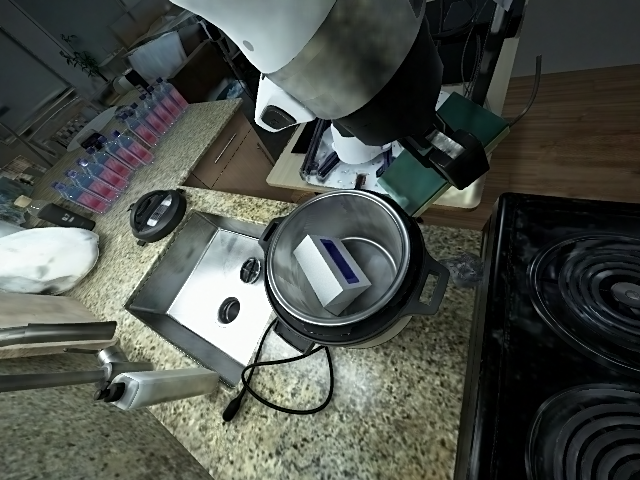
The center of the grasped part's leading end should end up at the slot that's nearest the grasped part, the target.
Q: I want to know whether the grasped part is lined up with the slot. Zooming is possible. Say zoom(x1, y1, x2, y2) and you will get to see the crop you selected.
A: zoom(300, 60, 530, 290)
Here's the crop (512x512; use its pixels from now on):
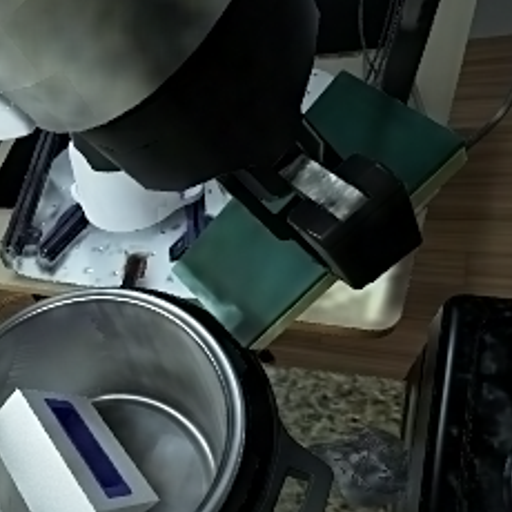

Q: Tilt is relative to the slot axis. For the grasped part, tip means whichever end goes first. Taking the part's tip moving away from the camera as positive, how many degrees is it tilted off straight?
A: 5.0°

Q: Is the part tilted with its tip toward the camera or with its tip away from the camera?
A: It's tilted 5.0° with its tip away from the camera.

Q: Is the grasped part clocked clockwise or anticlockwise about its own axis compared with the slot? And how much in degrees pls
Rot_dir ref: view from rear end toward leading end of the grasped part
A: Clockwise, 0.6 degrees
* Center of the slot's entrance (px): (87, 445)
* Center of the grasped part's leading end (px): (213, 310)
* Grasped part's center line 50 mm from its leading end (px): (278, 243)
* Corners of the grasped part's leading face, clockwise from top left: (169, 269), (188, 277), (260, 353), (243, 348)
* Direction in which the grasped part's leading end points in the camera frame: [-0.55, 0.66, 0.51]
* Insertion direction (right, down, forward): [-0.60, 0.67, 0.44]
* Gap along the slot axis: 126.6 mm
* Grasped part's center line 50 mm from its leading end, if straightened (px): (279, 244)
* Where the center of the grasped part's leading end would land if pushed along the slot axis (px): (83, 440)
